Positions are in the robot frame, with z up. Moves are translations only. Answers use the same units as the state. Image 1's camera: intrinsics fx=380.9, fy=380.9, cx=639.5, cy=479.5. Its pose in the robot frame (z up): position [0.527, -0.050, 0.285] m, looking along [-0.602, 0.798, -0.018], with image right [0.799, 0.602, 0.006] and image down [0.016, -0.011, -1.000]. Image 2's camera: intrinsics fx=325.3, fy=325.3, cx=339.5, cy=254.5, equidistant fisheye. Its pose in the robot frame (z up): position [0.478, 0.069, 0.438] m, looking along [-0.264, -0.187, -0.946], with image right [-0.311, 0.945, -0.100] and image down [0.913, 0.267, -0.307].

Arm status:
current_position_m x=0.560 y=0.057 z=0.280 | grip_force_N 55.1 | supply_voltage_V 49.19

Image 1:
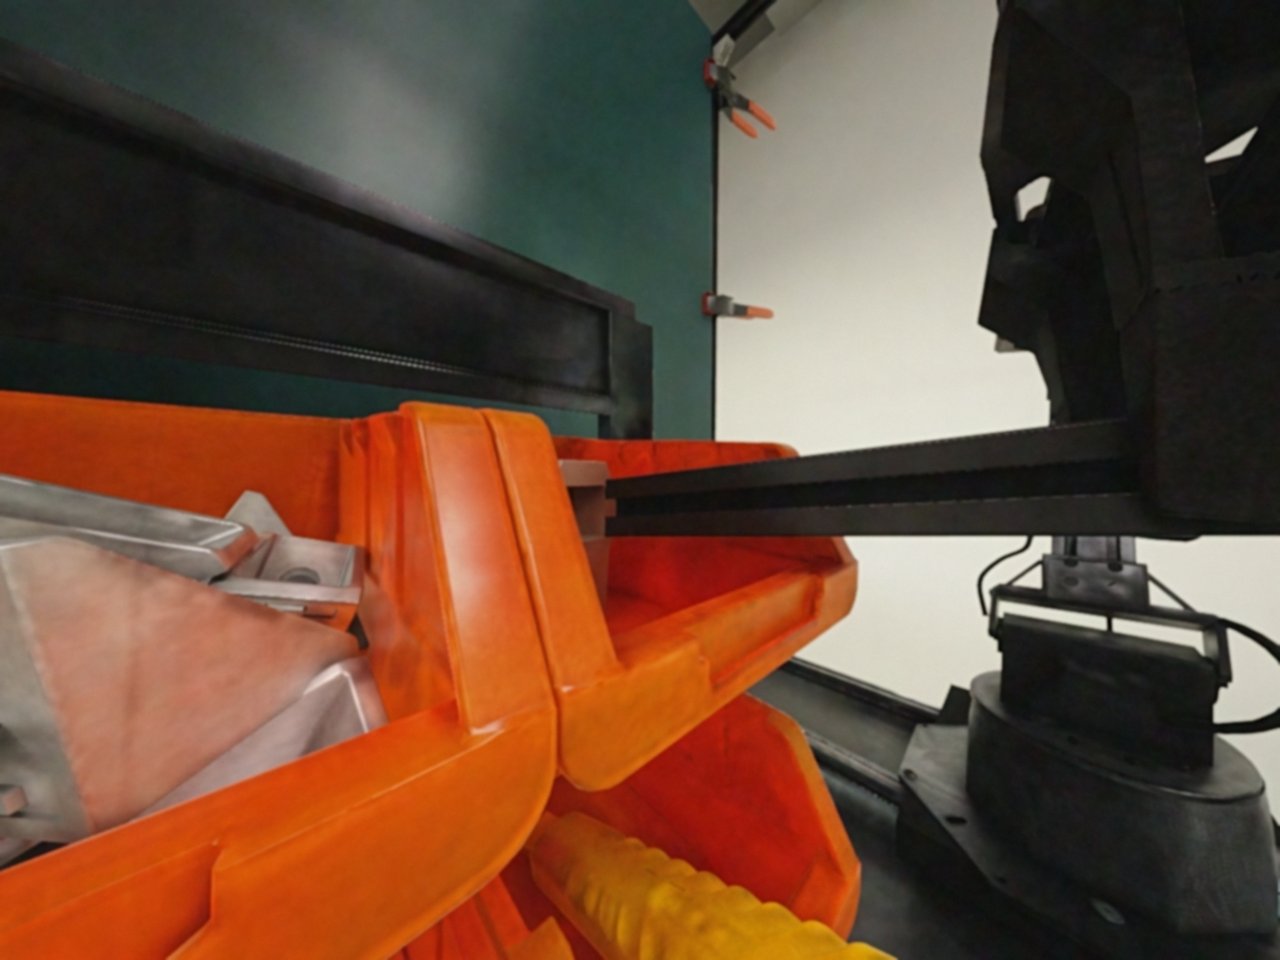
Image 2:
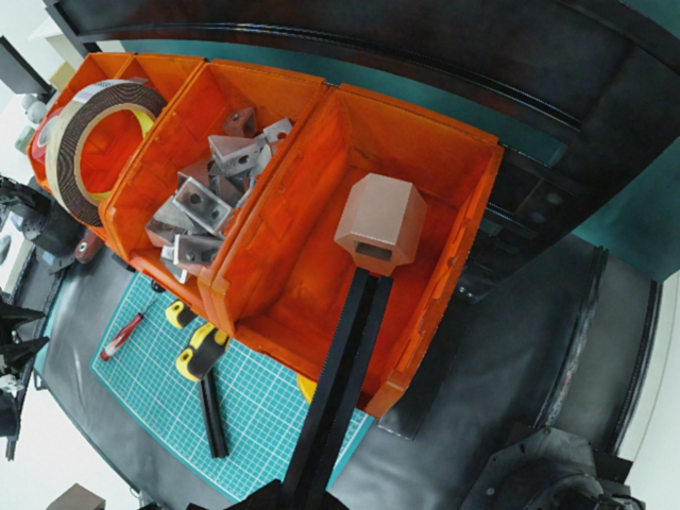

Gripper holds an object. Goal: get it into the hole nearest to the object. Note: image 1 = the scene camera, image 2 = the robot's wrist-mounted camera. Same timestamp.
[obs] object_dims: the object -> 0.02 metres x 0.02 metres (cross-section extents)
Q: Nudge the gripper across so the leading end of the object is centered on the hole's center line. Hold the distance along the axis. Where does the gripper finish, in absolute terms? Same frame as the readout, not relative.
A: x=0.560 y=0.053 z=0.278
